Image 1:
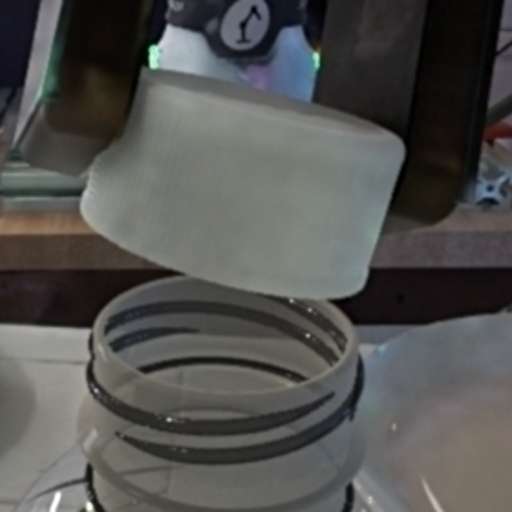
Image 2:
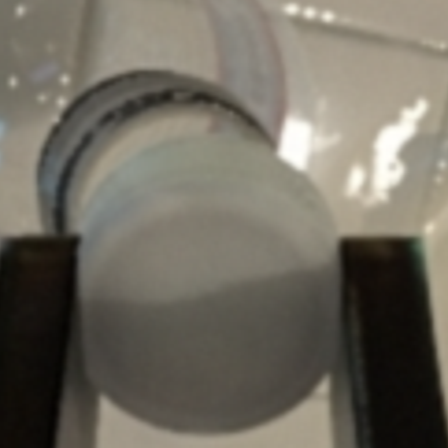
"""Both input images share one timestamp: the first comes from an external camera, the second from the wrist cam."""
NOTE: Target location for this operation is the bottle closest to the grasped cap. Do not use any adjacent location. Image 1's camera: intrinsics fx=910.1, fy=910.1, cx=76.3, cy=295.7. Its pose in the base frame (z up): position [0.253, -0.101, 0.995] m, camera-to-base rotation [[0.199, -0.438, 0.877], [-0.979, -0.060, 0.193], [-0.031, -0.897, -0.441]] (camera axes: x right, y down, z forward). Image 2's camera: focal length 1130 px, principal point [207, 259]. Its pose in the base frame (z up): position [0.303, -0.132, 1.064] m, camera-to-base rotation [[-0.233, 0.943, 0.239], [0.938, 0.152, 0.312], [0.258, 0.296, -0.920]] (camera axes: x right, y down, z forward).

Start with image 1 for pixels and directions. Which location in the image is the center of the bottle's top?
[223, 326]
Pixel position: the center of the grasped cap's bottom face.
[219, 242]
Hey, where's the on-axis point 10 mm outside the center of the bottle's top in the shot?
[228, 224]
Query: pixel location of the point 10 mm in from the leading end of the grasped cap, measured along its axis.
[251, 133]
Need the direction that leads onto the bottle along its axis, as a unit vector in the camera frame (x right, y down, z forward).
[0.03, 0.90, 0.44]
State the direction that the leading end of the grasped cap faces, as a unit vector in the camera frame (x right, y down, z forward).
[-0.22, 0.91, 0.34]
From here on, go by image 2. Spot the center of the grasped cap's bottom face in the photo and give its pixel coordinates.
[206, 260]
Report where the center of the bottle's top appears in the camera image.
[184, 222]
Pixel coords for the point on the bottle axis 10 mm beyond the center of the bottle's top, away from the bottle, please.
[209, 250]
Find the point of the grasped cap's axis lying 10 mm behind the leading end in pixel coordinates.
[206, 303]
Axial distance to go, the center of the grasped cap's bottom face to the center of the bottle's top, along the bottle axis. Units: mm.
8 mm
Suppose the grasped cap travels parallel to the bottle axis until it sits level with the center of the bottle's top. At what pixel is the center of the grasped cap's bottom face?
[187, 238]
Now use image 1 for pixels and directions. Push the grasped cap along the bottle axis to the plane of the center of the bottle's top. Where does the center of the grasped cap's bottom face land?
[216, 317]
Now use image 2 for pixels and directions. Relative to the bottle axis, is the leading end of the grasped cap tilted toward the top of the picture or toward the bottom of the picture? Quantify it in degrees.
5.1° up
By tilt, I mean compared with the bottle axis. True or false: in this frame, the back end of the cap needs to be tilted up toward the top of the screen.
True
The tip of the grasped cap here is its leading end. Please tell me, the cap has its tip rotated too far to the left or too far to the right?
Too far to the right.
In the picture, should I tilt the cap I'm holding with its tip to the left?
Yes
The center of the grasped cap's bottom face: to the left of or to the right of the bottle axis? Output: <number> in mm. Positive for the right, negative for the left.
0
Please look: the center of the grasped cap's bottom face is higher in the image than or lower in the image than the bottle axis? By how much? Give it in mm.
2 mm lower
